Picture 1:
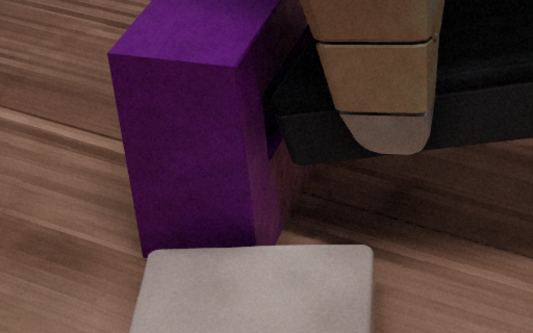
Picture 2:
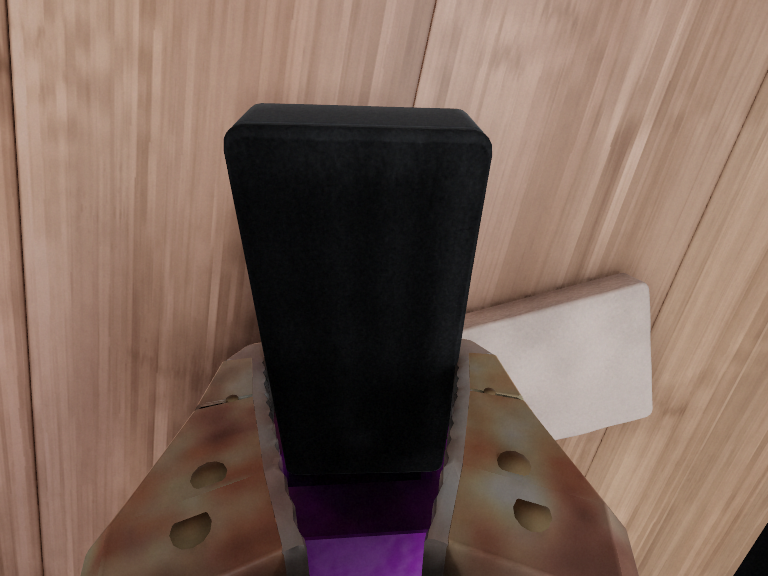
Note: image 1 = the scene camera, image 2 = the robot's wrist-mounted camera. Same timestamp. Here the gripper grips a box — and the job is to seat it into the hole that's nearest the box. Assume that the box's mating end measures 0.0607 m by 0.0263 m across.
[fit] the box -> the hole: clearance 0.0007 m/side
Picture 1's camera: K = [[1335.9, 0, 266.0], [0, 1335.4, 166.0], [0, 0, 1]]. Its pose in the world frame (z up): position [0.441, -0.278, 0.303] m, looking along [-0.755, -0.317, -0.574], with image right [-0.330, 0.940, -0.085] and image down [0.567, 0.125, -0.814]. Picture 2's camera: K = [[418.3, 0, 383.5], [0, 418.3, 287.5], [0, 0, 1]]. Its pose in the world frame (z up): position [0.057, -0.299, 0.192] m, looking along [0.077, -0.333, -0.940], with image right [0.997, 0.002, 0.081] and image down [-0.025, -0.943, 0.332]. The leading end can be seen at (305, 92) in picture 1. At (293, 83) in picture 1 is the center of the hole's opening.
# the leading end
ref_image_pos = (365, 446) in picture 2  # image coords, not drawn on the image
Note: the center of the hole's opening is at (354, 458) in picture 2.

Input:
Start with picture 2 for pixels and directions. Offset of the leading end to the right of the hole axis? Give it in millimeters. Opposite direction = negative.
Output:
4.7

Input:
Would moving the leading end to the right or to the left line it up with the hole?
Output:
Left

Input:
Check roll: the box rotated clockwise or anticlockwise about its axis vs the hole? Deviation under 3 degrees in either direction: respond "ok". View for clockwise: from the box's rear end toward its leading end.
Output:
ok

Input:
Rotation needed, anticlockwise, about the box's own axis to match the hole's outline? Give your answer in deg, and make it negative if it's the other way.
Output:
1

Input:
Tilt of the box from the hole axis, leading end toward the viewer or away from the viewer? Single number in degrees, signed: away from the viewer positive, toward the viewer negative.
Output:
16

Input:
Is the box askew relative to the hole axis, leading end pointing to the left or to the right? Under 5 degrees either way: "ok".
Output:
ok

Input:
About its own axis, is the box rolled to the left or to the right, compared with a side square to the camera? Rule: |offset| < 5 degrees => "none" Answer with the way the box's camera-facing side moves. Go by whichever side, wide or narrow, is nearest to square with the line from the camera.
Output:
none

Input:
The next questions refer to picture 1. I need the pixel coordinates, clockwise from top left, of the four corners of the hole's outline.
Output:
(317, 9), (321, 73), (268, 163), (262, 96)

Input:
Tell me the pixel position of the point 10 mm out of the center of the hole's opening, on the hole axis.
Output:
(320, 86)

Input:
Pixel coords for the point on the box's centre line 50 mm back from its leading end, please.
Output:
(437, 73)

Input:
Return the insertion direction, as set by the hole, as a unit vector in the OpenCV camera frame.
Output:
[-0.94, -0.12, 0.32]

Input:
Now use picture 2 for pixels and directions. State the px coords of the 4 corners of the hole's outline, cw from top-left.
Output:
(284, 439), (422, 432), (433, 479), (274, 487)

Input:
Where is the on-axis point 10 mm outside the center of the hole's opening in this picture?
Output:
(353, 438)

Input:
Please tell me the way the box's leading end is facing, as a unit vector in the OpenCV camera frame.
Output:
[-0.02, 0.82, 0.57]

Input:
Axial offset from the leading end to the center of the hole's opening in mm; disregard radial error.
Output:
6.0 mm

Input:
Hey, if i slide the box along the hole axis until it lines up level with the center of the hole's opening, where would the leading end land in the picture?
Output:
(365, 457)

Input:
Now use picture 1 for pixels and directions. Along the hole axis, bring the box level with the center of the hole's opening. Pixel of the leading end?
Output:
(289, 90)

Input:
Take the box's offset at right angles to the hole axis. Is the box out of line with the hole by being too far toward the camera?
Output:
Yes
